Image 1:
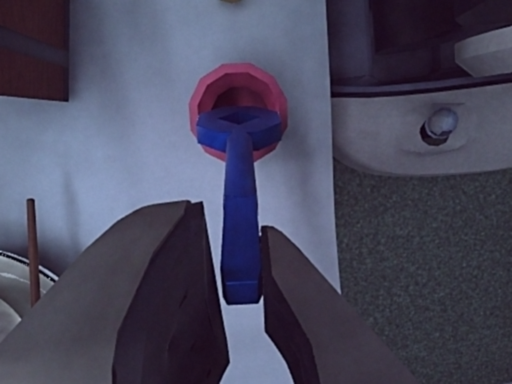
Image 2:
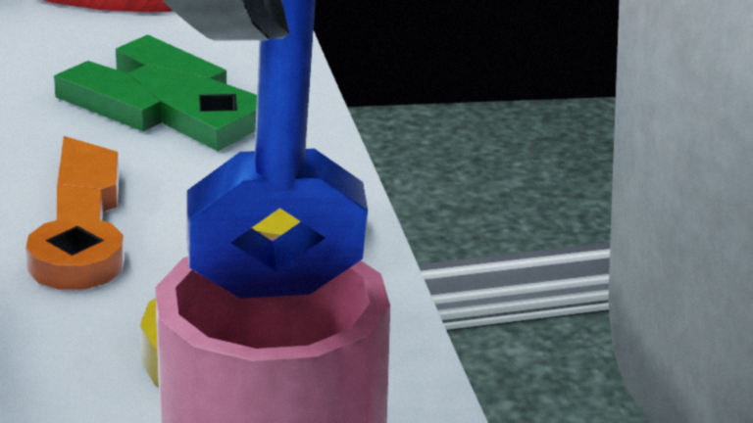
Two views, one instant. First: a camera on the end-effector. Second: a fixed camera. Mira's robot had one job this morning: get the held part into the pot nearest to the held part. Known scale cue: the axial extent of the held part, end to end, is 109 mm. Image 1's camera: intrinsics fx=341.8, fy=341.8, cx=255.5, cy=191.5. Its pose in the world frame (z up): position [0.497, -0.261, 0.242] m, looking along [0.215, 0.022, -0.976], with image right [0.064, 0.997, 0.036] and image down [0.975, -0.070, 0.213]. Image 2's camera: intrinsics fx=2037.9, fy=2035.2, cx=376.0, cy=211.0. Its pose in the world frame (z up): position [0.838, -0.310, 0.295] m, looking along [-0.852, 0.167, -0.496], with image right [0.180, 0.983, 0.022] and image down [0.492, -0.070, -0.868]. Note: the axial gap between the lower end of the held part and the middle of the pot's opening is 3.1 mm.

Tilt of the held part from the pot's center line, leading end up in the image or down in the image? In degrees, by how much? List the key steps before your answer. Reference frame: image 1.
Leading end at [239, 114]
50 mm back along its center line: [239, 160]
If it were straight, that would be at [237, 113]
The difference has a component of 47.3 px down in the image
At about 3.1 px/mm, that's 47.3 / 3.1 = 15.3 mm
Its back end leans asin(15.3 / 50) = 18° that way, so its leading end points up in the image
=> Up, 18°

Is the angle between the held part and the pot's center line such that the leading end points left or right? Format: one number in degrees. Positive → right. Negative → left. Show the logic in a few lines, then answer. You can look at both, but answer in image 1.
Leading end at [239, 114]
50 mm back along its center line: [239, 160]
If it were straight, that would be at [237, 113]
The difference has a component of 2.2 px right
At about 3.07 px/mm, that's 2.2 / 3.07 = 0.7 mm
Its back end leans asin(0.7 / 50) = 1° that way, so its leading end points left
=> -1
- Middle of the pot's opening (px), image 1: [238, 114]
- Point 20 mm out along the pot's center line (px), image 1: [238, 114]
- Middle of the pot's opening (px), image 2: [272, 295]
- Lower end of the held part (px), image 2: [273, 282]
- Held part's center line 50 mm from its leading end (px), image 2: [282, 103]
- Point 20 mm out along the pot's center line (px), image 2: [272, 208]
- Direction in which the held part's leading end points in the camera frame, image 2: [-0.07, 0.68, 0.73]
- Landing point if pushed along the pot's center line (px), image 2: [273, 295]
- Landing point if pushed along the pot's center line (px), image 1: [239, 114]

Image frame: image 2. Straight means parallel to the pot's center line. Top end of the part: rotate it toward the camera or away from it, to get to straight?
Away
